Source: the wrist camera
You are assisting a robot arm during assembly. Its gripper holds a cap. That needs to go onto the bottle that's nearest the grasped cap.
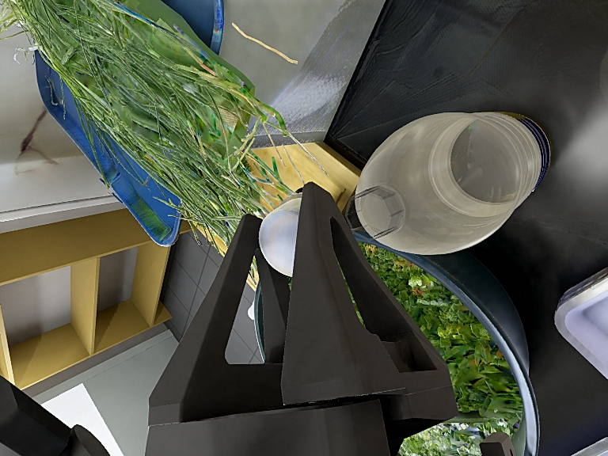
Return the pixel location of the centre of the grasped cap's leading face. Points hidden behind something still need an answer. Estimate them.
(308, 229)
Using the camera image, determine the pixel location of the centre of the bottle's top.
(367, 216)
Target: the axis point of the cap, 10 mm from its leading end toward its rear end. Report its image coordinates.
(298, 237)
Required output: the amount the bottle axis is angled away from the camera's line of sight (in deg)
32
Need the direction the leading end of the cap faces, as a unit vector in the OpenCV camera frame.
[0.40, -0.34, 0.85]
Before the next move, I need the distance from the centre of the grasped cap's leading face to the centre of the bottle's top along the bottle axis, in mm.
33.6
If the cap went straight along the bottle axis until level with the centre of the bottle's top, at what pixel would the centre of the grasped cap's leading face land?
(349, 212)
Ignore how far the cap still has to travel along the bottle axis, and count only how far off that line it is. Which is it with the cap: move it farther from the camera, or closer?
Move it closer to the camera, 8.8 mm.
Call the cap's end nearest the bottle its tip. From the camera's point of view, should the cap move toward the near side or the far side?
Toward the near side.
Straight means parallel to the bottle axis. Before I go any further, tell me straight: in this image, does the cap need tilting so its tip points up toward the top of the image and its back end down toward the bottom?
No
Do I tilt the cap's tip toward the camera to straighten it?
Yes.
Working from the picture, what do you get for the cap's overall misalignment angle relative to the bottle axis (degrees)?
16
